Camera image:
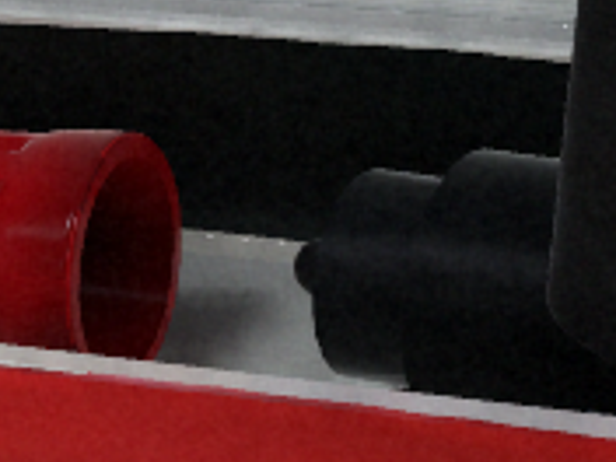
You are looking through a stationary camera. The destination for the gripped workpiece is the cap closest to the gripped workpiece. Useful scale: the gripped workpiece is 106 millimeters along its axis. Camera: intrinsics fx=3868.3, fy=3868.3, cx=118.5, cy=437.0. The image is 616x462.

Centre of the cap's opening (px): (127, 267)
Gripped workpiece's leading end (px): (297, 263)
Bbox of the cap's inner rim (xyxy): [79, 155, 173, 377]
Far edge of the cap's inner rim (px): (172, 271)
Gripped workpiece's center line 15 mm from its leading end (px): (502, 296)
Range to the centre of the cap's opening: 26.1 cm
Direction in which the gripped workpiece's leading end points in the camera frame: [-0.85, -0.16, 0.50]
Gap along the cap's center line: 13.0 mm
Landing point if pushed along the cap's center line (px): (118, 244)
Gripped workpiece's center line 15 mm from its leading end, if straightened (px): (513, 285)
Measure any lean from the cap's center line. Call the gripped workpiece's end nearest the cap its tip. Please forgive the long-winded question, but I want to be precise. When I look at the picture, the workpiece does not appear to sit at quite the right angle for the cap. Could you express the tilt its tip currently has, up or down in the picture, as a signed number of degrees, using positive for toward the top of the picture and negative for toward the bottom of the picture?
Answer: +3°
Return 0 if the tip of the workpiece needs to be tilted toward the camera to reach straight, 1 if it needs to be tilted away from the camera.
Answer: 0
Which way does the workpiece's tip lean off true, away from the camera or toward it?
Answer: Away
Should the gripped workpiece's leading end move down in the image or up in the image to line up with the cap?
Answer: Down
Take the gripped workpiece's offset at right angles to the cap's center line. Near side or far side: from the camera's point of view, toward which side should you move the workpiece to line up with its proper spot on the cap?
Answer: Far side
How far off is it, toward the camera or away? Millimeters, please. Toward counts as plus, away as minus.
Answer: +1.9 mm
